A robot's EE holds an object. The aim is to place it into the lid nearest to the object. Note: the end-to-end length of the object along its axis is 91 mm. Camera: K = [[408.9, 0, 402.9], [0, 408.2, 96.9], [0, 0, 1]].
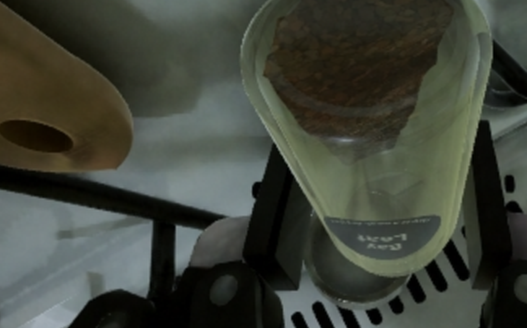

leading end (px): (393,218)
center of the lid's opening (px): (361,239)
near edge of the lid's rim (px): (359,296)
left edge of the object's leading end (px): (338,221)
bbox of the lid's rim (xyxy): [308, 191, 412, 295]
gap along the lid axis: 17 mm
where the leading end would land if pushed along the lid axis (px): (392,234)
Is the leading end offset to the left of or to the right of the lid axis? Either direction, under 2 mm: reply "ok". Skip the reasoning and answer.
right
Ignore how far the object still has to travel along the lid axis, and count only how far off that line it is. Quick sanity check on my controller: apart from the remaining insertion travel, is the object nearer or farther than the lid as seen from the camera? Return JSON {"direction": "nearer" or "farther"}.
{"direction": "farther"}
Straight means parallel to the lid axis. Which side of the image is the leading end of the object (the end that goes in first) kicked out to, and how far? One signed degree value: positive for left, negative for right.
-5.0°
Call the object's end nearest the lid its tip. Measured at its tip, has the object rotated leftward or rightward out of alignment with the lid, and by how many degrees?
Rightward, 5.0°
